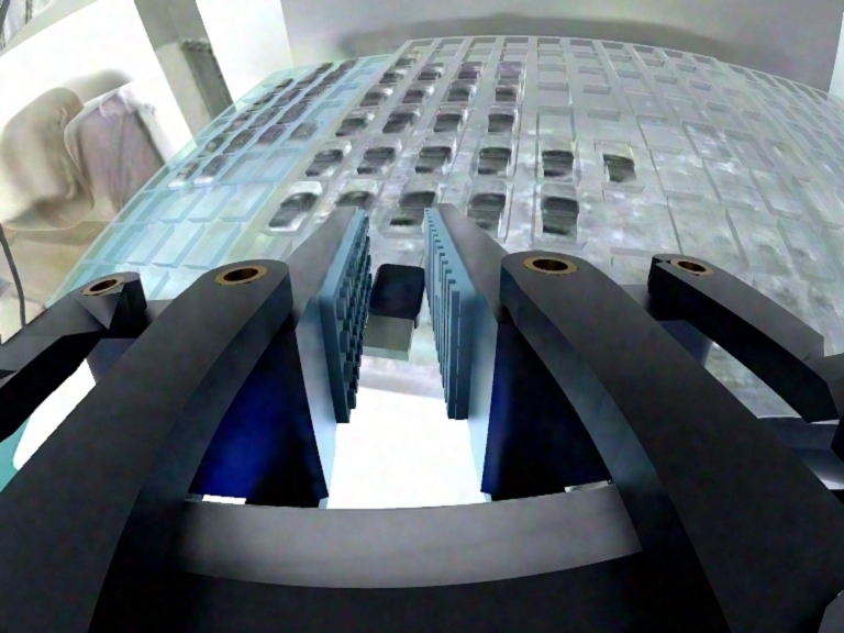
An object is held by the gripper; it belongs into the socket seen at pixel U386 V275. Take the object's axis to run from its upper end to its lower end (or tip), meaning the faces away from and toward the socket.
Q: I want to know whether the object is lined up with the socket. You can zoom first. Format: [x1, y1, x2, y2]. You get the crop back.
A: [220, 150, 640, 570]
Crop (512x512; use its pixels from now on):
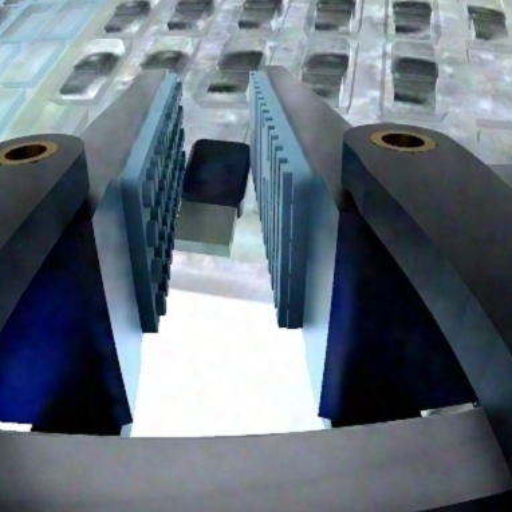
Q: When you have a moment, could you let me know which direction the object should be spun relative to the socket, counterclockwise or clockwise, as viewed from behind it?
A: Clockwise
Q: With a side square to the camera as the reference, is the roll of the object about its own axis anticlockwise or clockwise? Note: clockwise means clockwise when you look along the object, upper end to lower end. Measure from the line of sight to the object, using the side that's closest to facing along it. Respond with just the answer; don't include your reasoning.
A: clockwise
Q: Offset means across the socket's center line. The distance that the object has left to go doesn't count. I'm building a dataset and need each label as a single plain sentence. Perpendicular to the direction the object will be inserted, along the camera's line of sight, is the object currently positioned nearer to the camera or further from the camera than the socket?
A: It is positioned nearer to the camera.
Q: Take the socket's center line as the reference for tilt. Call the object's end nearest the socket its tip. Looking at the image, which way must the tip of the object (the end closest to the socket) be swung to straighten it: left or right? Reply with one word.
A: right
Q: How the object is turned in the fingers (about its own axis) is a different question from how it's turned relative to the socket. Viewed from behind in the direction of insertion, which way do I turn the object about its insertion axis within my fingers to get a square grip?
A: Anticlockwise
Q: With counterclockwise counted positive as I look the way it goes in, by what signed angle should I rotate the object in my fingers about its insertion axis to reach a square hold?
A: 11.3°
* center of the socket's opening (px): (202, 153)
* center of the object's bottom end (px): (214, 204)
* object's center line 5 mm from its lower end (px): (213, 190)
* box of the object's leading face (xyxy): [175, 157, 252, 260]
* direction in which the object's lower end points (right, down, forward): [-0.01, 0.62, 0.79]
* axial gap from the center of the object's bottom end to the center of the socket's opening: 0.54 cm
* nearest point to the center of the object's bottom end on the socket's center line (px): (198, 138)
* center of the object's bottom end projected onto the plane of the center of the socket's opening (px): (218, 218)
